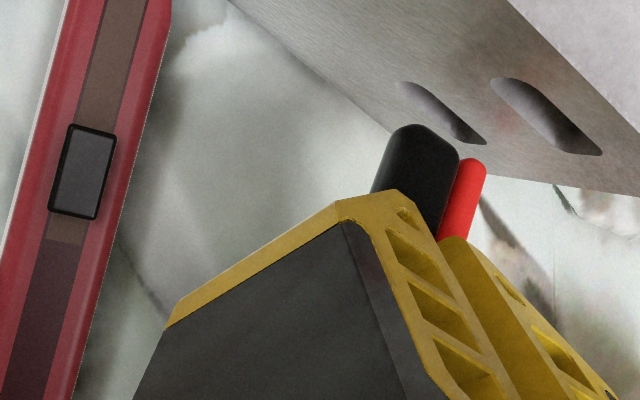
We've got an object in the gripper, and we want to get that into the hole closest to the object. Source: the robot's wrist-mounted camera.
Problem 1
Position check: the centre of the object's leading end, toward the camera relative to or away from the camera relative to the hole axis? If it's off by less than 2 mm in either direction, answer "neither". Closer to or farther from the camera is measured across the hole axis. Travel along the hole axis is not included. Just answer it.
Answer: neither
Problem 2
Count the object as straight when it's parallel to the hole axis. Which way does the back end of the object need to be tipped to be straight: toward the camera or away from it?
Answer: The back end needs to be tipped away from the camera.
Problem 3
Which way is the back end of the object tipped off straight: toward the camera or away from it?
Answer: The back end is tipped toward the camera.
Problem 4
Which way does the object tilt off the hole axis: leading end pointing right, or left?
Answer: left
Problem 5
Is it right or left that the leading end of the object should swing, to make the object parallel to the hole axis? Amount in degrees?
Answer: right, 12 degrees
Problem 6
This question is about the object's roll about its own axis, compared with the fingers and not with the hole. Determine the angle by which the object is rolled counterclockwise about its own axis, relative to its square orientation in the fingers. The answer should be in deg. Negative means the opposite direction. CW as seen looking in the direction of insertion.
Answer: +5
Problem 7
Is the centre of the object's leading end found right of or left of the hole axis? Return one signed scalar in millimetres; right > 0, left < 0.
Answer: +3.6
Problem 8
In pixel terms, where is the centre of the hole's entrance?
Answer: (439, 113)
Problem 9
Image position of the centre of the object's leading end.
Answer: (441, 145)
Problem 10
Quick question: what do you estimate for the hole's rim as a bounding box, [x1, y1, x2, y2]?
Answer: [395, 81, 486, 145]
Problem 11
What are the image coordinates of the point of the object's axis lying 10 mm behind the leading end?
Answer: (426, 190)
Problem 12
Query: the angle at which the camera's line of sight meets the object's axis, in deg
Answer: 62 degrees
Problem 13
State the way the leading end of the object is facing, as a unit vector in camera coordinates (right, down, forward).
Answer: [0.34, -0.87, 0.36]
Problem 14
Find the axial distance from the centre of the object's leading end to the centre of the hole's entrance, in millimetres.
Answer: 5.4 mm
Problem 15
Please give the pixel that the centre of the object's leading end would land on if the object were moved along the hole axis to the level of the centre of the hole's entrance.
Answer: (456, 122)
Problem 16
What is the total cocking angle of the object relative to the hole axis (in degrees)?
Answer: 18 degrees
